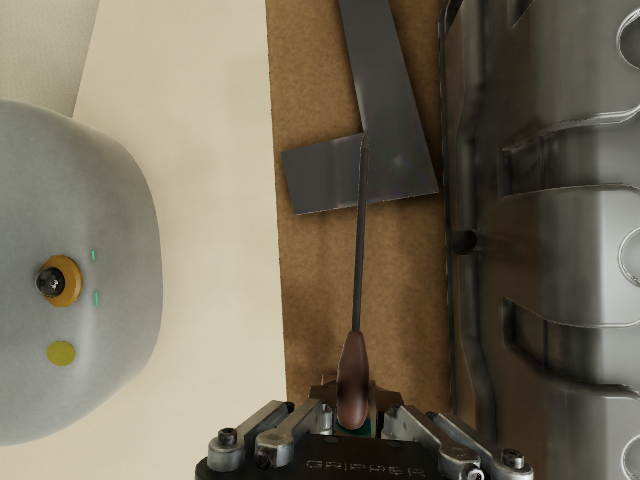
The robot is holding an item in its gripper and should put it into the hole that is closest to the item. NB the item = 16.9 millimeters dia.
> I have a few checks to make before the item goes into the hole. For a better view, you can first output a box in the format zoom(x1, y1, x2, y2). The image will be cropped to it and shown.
zoom(260, 310, 420, 470)
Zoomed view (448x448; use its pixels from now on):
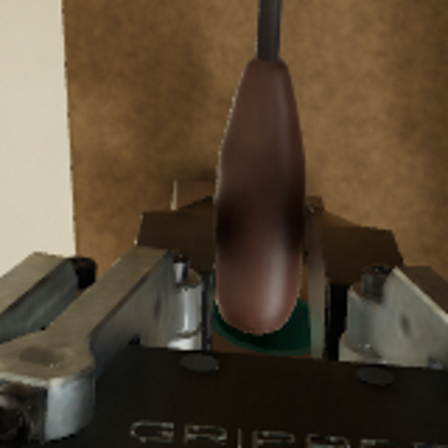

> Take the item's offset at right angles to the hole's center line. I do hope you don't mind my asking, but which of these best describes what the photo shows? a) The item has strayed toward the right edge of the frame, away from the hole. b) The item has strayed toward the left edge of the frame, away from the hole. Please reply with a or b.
b

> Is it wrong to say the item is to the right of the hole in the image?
Yes

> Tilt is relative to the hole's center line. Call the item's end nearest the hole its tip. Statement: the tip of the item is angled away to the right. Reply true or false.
true

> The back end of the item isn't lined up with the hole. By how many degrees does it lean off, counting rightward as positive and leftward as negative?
-5°

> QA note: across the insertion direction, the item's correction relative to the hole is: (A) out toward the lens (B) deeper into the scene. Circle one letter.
B
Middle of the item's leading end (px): (254, 321)
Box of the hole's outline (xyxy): [212, 290, 322, 350]
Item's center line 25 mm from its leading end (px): (260, 195)
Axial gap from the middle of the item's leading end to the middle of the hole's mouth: 1.8 mm
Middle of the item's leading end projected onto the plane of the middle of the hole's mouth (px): (252, 329)
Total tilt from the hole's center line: 5°
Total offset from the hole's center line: 5.7 mm
